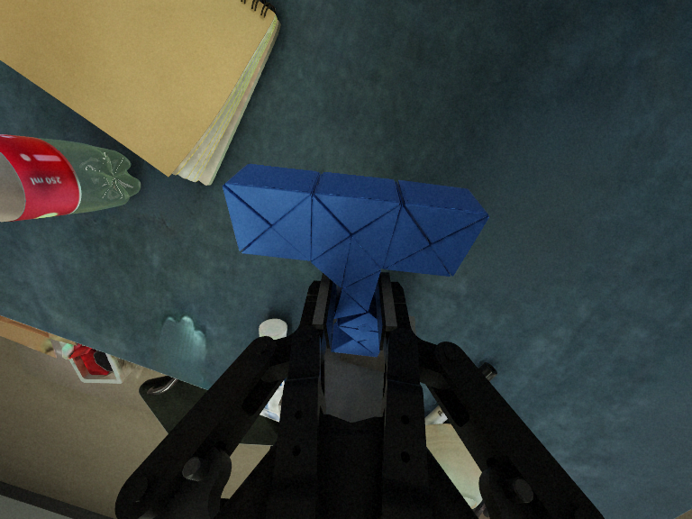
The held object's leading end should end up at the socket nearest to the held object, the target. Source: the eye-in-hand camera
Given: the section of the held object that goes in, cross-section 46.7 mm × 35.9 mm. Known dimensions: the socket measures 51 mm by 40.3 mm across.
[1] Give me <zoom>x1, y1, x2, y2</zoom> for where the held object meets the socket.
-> <zoom>220, 110, 540, 430</zoom>
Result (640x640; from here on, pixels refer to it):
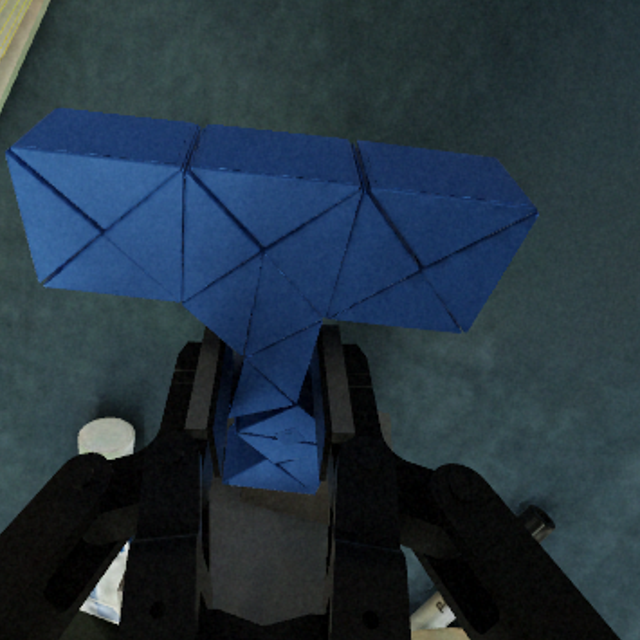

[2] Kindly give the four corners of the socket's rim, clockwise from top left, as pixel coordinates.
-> (262, 399), (350, 420), (348, 530), (238, 502)

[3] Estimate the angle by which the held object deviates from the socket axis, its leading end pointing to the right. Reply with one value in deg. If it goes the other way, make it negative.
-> 1

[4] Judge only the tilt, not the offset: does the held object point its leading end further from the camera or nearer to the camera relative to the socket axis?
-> Further

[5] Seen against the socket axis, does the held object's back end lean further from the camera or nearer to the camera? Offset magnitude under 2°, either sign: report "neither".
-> Nearer

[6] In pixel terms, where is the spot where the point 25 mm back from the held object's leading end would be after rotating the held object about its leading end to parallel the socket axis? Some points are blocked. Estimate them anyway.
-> (284, 389)

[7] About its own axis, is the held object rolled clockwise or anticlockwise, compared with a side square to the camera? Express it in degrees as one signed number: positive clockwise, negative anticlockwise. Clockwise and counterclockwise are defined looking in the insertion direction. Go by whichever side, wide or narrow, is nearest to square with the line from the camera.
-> -10

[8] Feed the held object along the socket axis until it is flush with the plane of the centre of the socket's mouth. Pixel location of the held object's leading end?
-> (268, 452)

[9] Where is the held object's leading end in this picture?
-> (273, 434)

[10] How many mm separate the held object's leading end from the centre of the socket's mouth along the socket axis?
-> 12 mm

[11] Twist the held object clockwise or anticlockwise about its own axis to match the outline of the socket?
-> Clockwise

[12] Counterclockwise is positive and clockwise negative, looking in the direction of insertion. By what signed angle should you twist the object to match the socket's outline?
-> -8°

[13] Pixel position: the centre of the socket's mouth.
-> (300, 457)

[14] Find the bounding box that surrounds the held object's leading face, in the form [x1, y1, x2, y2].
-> [225, 382, 317, 496]

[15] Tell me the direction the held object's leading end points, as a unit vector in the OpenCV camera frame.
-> [-0.09, 0.75, 0.66]

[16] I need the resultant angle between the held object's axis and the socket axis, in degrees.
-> 6

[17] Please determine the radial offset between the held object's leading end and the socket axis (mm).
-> 13
